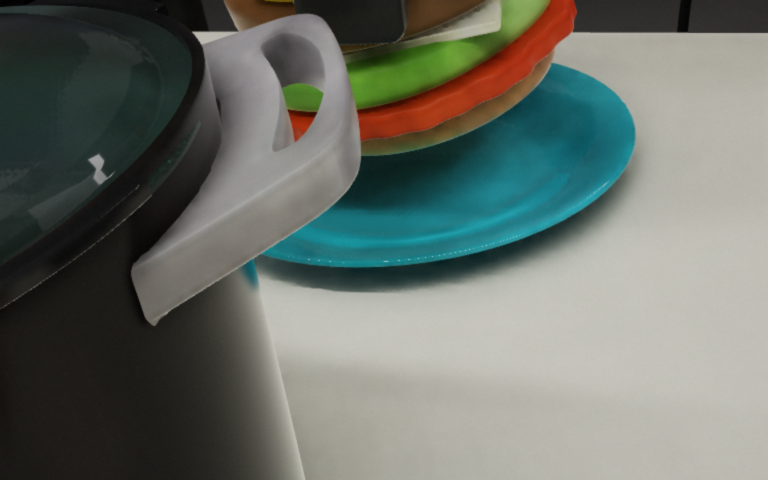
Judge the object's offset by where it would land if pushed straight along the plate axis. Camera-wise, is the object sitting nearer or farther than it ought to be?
farther

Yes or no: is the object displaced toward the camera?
No

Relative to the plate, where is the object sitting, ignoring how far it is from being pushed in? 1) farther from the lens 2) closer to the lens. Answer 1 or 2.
1

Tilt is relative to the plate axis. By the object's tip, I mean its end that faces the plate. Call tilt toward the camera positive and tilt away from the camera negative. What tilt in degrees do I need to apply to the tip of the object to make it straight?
+4°

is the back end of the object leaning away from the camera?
no

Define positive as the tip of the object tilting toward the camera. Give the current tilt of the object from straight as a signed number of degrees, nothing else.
-4

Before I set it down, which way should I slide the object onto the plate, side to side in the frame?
Left

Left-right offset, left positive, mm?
-5 mm

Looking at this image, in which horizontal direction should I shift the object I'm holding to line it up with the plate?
To the left.

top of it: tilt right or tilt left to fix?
right

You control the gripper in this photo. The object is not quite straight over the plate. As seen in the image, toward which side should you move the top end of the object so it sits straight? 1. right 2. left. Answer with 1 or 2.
1

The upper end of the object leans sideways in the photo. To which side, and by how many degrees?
Left, 7°
